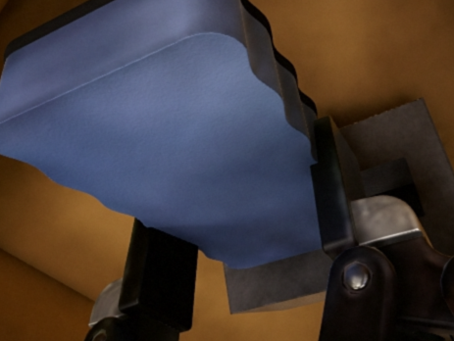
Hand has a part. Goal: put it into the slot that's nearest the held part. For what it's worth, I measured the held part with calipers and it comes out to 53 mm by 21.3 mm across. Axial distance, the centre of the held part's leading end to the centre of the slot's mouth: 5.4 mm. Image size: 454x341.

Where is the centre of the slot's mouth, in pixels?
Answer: (342, 207)
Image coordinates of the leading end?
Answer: (296, 226)
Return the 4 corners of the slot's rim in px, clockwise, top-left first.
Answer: (272, 200), (405, 156), (426, 215), (284, 255)
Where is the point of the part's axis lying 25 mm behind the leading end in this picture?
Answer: (270, 203)
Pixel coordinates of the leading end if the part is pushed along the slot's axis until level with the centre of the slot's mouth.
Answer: (301, 228)
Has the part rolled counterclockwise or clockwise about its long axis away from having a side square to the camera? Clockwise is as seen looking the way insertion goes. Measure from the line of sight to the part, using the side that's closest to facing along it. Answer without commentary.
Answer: clockwise
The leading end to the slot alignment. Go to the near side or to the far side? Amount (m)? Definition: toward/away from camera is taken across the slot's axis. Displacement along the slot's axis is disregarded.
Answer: 0.011 m to the near side
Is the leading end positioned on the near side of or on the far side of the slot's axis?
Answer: far side
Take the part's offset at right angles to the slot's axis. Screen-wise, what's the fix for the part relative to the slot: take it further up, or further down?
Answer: Take it further up on the screen.
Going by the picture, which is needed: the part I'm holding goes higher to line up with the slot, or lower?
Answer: higher
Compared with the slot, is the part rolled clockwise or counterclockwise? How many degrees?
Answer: 1° counterclockwise
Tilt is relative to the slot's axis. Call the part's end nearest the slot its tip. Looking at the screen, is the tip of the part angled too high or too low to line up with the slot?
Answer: Too low
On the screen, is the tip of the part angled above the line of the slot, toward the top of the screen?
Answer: No
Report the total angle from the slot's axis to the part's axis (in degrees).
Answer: 10
